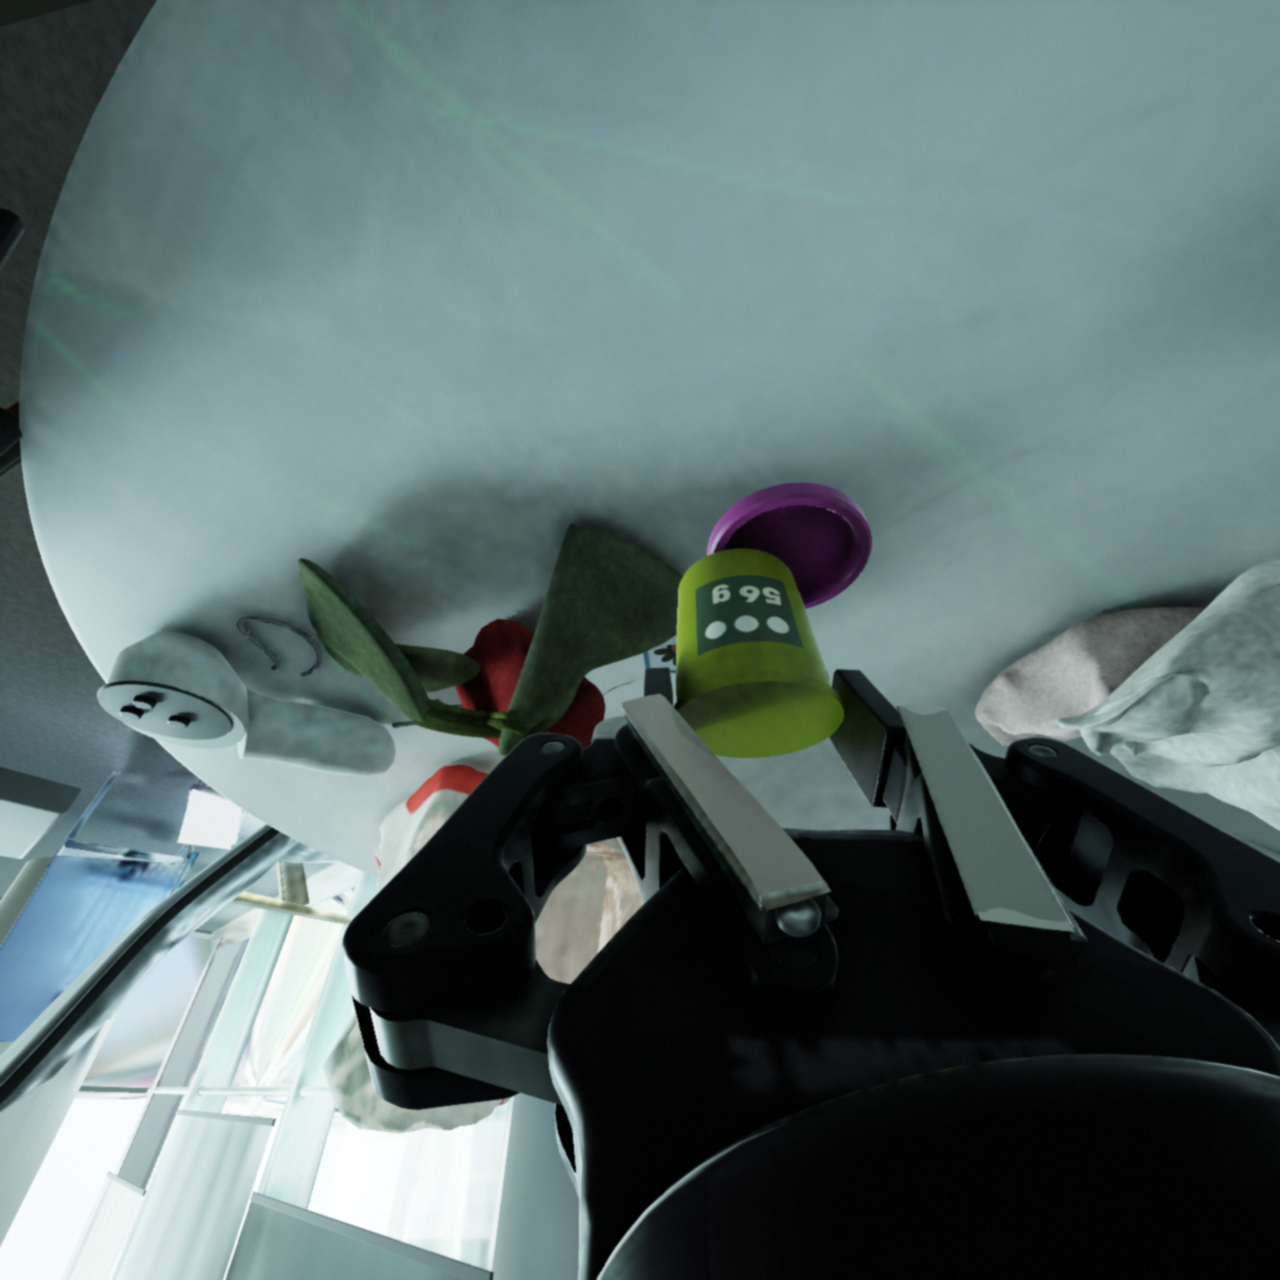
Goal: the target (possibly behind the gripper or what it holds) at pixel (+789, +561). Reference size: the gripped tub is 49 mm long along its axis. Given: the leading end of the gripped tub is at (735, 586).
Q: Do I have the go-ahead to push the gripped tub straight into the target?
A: No. Tilt the gripped tub's rear end 4° to the near side, pivoting on its leading end. Move the gripped tub 17.7 mm right and 5.3 mm to the near side. Then push it straight in.
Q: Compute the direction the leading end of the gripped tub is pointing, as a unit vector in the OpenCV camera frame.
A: [0.01, -0.82, 0.57]
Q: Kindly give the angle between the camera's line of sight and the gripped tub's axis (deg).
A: 51
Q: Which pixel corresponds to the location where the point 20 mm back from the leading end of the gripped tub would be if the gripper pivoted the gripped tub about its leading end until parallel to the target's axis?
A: (739, 634)
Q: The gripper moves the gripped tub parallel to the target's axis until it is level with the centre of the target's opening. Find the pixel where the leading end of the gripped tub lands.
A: (734, 581)
